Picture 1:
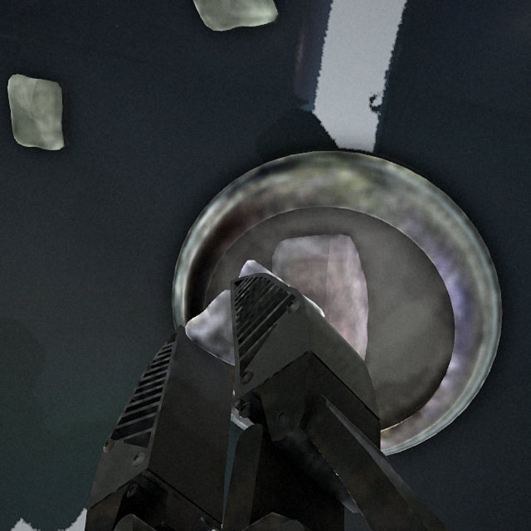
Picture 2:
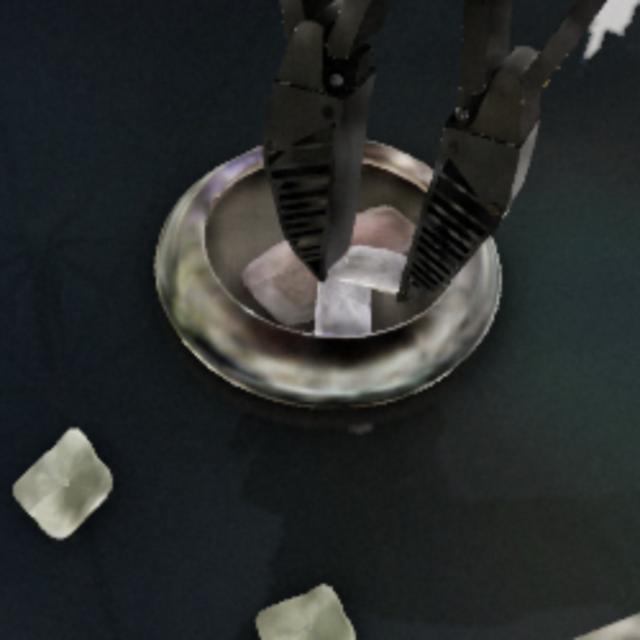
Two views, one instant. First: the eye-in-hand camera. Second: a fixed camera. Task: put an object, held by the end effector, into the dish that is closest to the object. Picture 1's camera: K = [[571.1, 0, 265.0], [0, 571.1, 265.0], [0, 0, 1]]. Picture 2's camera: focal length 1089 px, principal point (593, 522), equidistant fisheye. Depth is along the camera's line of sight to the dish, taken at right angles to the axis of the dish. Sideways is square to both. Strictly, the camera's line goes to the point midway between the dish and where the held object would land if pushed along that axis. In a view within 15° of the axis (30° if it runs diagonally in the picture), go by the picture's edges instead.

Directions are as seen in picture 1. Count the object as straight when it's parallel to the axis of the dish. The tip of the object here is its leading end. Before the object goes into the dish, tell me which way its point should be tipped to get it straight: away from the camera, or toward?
Away

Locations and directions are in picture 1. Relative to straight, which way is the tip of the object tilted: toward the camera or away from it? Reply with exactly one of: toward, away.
toward

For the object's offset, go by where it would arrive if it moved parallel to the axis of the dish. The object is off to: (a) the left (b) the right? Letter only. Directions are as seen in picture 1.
a

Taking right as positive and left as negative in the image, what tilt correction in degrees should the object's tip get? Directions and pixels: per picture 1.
25°

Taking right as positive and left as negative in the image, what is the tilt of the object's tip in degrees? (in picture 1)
-25°
